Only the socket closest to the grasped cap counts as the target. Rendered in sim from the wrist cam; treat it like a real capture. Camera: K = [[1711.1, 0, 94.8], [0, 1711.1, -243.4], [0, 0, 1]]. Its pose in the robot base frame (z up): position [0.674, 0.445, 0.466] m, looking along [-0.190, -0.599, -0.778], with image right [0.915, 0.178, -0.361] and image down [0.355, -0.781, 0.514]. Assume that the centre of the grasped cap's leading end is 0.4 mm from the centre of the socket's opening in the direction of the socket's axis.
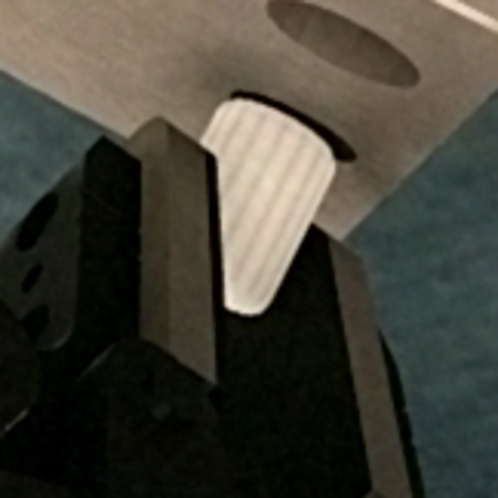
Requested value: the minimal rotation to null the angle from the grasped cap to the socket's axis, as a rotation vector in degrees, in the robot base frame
[2, 1, 1]

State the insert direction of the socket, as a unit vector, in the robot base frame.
[0.08, 0.50, -0.86]

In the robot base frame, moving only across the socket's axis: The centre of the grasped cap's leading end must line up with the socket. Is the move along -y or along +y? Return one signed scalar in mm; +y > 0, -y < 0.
1.1

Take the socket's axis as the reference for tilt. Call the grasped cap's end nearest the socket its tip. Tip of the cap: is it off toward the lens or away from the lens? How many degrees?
Away from the lens, 2°

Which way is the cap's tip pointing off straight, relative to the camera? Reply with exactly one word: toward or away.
away

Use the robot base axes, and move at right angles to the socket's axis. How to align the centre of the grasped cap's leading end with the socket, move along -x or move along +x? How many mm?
+x, 1.0 mm

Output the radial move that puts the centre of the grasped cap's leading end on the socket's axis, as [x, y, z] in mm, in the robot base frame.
[1.0, 1.1, 0.7]
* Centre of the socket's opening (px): x=292, y=126
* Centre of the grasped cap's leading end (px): x=281, y=128
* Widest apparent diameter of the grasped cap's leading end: 130 px
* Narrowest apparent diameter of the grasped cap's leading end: 34 px
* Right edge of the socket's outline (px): x=356, y=160
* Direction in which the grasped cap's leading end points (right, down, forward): [0.49, -0.78, 0.39]
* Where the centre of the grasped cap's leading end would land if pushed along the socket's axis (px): x=283, y=125
